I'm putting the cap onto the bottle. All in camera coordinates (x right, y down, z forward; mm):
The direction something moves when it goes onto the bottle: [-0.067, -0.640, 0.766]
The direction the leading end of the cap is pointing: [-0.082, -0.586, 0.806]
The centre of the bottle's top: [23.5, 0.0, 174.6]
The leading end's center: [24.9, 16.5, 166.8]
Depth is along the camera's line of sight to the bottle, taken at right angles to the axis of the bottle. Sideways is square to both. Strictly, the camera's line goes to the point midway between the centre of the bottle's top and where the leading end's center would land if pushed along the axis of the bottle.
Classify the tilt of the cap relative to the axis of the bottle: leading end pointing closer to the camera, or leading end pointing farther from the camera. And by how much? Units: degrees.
3° farther
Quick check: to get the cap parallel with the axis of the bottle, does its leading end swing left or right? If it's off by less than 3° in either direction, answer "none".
none
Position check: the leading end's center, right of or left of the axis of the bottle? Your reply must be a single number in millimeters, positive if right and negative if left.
-1.8
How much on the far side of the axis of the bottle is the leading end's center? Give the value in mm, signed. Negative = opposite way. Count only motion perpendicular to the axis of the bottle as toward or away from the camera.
7.4
